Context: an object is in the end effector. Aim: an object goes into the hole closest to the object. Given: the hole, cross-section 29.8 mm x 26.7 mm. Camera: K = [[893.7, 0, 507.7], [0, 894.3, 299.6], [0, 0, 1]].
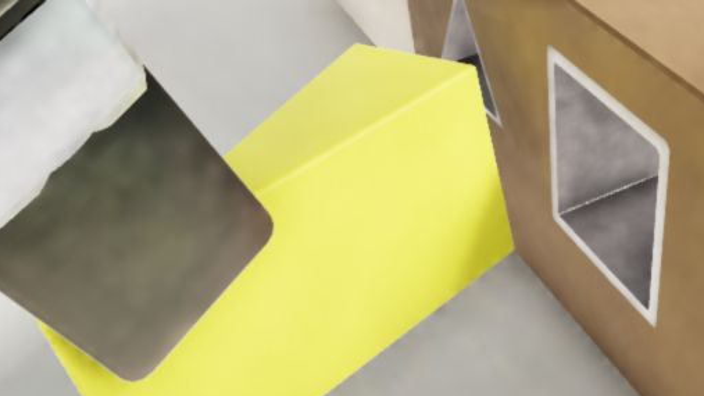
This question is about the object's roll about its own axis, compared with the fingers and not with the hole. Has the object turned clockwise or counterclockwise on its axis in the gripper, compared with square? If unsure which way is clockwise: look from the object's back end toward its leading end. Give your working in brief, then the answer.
Across its leading end, its midline runs from (412,51) to (457,229)
Square in the fingers, that would run from (422,54) to (448,225)
So it's rolled about 8° counterclockwise
Answer: Counterclockwise

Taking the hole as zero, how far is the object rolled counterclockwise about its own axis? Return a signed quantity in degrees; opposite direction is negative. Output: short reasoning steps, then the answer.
Across its leading end, its midline runs from (412,51) to (457,229)
Matched to the hole, that would run from (427,56) to (444,223)
So it's rolled about 12° counterclockwise
Answer: 12

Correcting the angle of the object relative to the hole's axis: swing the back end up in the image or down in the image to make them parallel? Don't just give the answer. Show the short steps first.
Leading end at (436,146)
50 mm back along its center line: (126,333)
If it were straight, that would be at (84,273)
The difference has a component of 73.7 px down in the image
At about 8.34 px/mm, that's 73.7 / 8.34 = 8.8 mm
Its back end leans asin(8.8 / 50) = 10° that way, so its leading end points up in the image
Answer: Up

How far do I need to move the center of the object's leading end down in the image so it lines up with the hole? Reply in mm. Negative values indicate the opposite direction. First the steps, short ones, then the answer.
Leading end at (436,146), hole at (602,188)
Gap along the axis ≈ 20.7 mm
Pushed straight in, it lands at (559,101)
Its miss has a component of 96.2 px up in the image
Scale that way ≈ 6.7 px/mm
Offset = 96.2 / 6.7 = 14.4 mm
Answer: 14.4

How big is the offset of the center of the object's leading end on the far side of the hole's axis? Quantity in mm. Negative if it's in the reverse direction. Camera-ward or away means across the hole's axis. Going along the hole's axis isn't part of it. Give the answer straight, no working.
3.8

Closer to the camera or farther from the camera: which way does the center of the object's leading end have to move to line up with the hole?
Closer

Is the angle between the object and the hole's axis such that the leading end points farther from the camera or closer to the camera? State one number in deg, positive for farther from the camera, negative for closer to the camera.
16

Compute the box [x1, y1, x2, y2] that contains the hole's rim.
[553, 61, 660, 311]

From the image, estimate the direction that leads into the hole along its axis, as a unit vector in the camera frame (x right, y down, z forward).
[0.87, -0.38, 0.30]
